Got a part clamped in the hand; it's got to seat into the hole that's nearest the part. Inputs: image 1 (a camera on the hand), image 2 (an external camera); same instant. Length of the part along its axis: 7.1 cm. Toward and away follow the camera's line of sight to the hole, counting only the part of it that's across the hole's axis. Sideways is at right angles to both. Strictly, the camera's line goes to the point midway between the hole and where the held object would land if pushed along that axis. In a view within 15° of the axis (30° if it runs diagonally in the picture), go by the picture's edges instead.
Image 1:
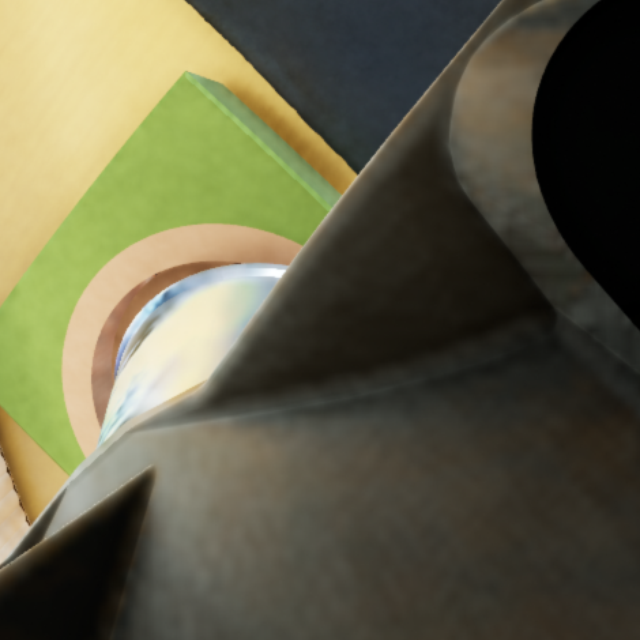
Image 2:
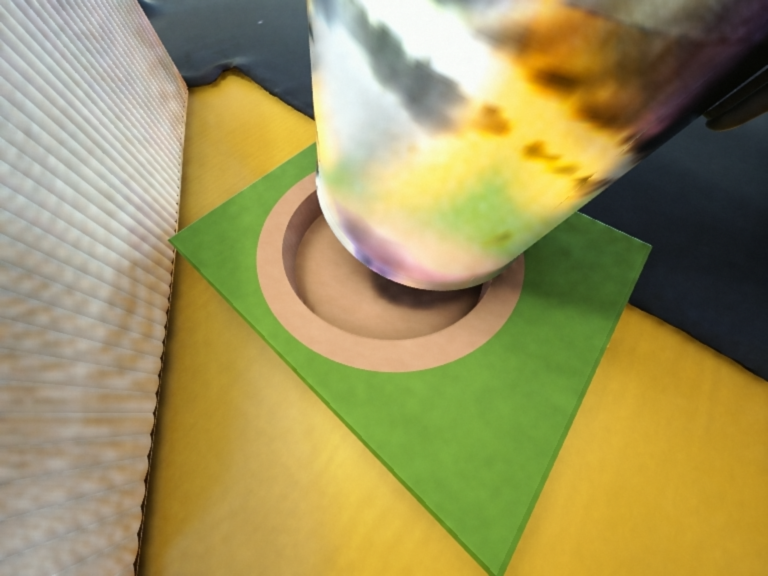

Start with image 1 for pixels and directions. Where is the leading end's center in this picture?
(270, 405)

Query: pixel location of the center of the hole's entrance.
(227, 409)

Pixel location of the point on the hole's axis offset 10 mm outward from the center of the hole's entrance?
(216, 426)

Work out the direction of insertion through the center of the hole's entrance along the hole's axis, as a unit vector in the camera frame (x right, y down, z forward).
[0.19, -0.20, 0.96]

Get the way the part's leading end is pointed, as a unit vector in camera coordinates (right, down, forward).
[0.06, -0.44, 0.90]

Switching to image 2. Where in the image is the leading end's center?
(428, 184)

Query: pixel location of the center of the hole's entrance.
(386, 237)

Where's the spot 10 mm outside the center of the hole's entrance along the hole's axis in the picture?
(386, 215)

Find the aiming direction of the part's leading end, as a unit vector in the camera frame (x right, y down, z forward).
[-0.10, 0.23, 0.97]

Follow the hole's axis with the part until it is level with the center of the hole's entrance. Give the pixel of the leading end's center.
(423, 217)

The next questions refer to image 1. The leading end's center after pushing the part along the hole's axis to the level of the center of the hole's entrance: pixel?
(282, 383)

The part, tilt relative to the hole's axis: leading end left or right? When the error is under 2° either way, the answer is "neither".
left

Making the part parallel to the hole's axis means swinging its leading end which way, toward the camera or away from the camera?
away

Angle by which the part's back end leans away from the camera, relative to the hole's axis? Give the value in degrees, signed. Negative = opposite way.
9

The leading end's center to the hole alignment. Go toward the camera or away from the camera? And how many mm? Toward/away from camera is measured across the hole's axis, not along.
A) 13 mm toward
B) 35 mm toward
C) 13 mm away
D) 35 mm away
C
